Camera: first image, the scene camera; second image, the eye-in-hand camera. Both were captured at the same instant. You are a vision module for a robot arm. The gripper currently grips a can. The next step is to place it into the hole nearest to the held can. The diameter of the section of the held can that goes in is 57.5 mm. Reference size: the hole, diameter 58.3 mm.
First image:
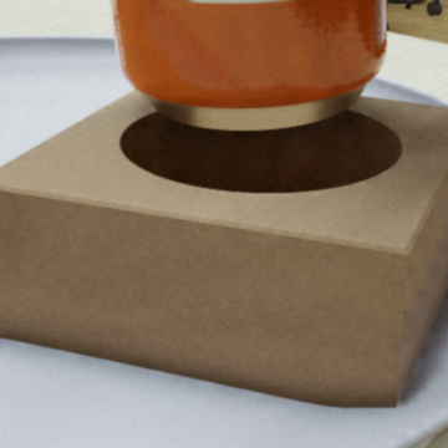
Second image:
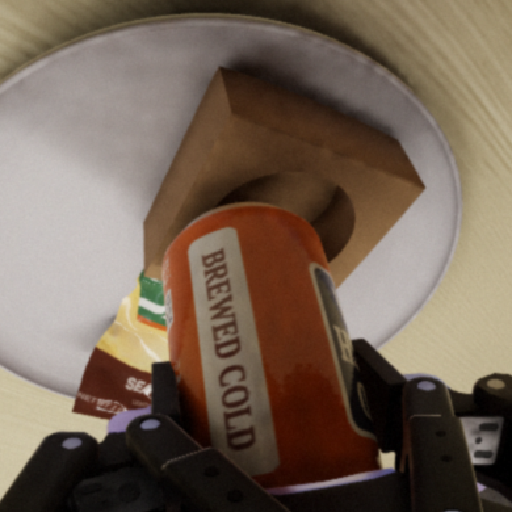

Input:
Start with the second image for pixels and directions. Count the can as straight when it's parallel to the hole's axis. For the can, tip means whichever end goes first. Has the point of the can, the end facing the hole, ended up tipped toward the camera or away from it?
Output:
Toward the camera
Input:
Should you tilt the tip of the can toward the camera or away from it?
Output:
away
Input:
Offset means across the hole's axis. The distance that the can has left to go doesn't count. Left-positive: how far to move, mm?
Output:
-16.2 mm
